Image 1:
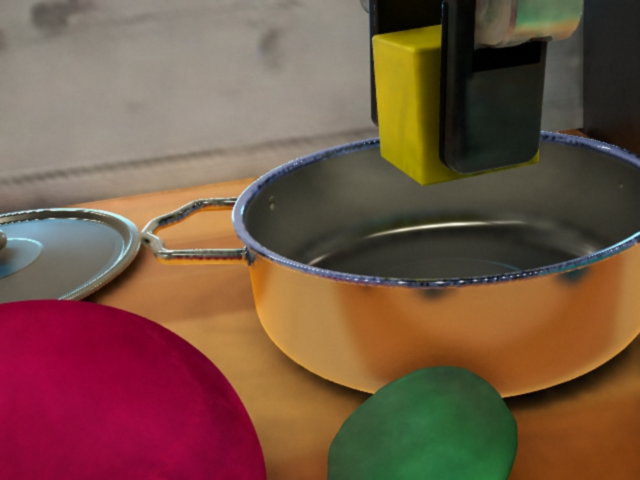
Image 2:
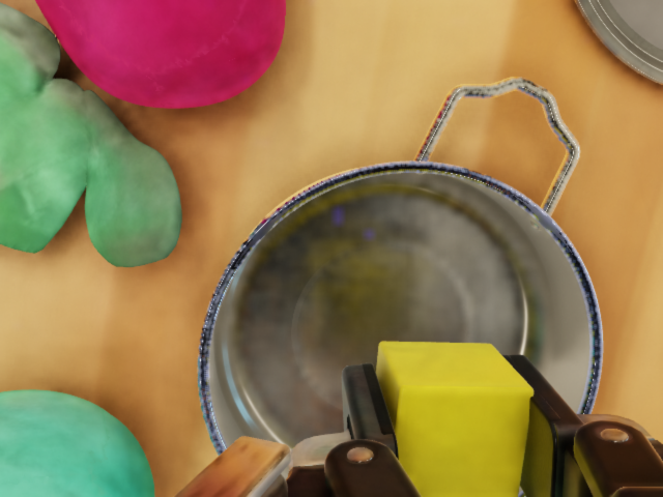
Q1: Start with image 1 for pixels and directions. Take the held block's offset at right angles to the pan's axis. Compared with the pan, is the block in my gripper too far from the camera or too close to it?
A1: It's too far from the camera.
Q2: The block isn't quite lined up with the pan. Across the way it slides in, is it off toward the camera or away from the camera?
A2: away
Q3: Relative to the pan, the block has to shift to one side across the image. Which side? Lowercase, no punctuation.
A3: left
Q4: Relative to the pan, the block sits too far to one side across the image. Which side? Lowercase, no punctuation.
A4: right
